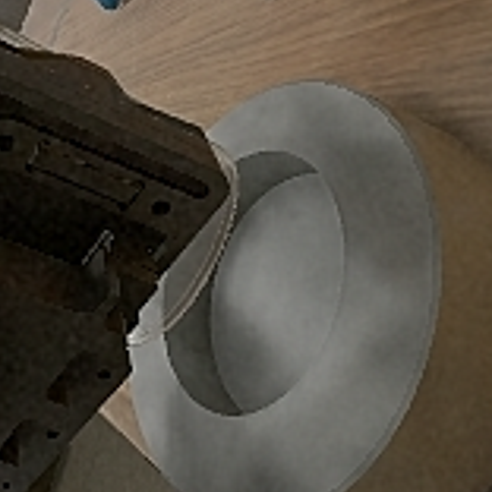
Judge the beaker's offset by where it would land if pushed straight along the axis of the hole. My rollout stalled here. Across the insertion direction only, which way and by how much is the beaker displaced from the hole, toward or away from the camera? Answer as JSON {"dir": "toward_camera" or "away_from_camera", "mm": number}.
{"dir": "away_from_camera", "mm": 22}

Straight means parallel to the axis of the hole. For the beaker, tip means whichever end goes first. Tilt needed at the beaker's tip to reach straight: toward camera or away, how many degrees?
Away, 10°

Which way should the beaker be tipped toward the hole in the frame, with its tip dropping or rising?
rising

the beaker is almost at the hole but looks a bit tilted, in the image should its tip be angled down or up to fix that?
its tip should be angled up.
